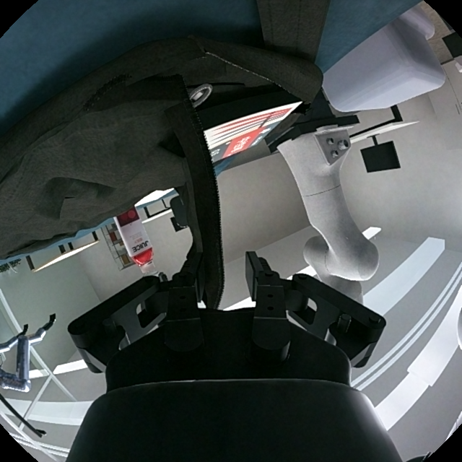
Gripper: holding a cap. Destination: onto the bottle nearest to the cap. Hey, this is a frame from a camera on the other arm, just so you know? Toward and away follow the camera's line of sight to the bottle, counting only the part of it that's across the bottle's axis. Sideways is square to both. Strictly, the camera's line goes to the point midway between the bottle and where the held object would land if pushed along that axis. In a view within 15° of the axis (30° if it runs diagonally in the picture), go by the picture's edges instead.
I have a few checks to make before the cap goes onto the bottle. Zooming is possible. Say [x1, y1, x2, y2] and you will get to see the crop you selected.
[80, 230, 180, 330]
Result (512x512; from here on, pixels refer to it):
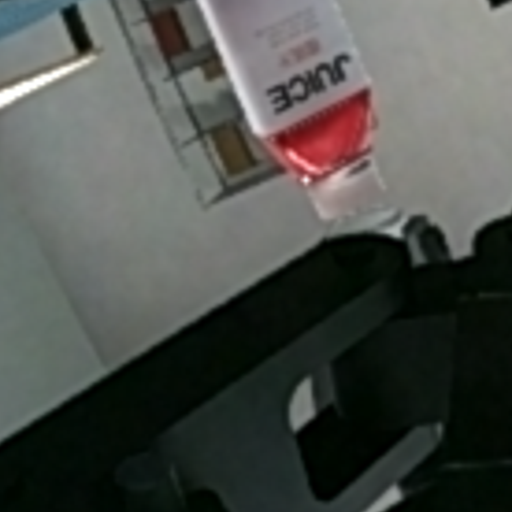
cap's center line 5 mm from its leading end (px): x=366, y=229
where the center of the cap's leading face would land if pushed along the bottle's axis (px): x=354, y=202
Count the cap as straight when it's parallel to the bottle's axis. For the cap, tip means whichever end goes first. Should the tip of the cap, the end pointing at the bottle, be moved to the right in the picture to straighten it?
No
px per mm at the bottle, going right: 2.0
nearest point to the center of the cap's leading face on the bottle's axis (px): x=362, y=221
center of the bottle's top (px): x=353, y=203
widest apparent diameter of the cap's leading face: 82 px
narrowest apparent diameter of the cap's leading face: 21 px
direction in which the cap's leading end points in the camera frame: [-0.24, -0.95, -0.17]
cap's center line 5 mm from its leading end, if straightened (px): x=367, y=228
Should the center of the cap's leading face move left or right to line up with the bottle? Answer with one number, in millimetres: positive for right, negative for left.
-0.6
